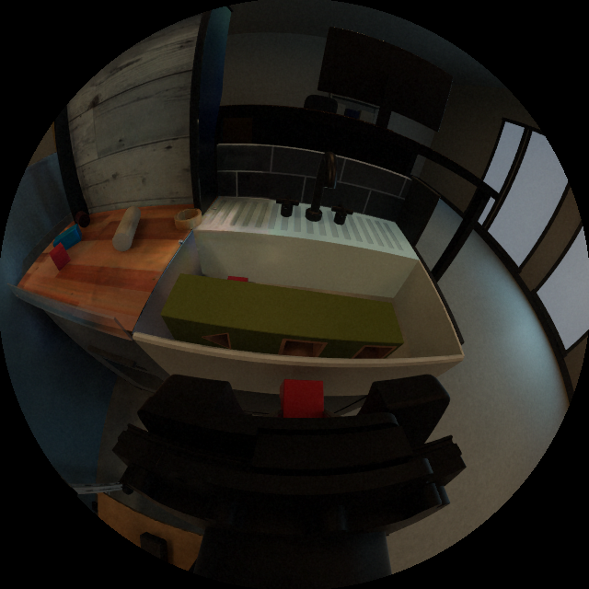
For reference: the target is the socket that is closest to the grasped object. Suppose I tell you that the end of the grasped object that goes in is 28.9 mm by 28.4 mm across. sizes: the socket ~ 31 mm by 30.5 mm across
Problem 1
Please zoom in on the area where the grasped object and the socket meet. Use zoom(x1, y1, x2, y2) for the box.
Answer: zoom(250, 310, 380, 440)
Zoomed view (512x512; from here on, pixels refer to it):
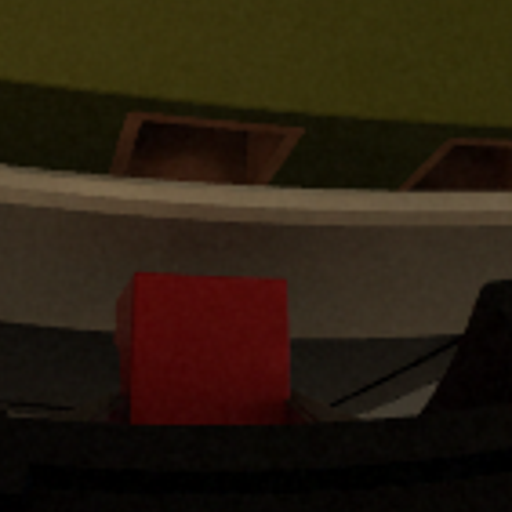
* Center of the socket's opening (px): [200, 158]
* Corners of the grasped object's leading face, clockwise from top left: [133, 269], [289, 276], [248, 304], [115, 297]
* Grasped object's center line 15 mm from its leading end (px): [196, 362]
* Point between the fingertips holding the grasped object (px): [199, 406]
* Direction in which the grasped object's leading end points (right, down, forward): [0.02, -0.80, 0.60]
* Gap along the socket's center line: 32.5 mm
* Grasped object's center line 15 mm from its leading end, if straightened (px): [196, 361]
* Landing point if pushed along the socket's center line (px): [197, 145]

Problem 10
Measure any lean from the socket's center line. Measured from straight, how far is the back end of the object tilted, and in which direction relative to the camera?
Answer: 4.5°, away from the camera

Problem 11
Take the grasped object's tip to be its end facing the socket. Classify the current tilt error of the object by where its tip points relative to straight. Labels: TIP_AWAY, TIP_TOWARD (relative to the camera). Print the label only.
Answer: TIP_TOWARD

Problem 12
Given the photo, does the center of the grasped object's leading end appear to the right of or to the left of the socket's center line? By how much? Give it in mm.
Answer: 0.6 mm left

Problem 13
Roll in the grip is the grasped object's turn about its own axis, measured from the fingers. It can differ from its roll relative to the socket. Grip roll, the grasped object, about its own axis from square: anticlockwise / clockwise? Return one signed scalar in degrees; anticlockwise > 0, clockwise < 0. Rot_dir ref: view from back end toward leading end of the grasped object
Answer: -12.8

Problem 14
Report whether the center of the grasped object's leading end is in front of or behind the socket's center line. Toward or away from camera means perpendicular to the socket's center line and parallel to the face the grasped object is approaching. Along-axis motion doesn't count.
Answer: In front

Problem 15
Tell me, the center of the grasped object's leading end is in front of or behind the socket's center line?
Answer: In front
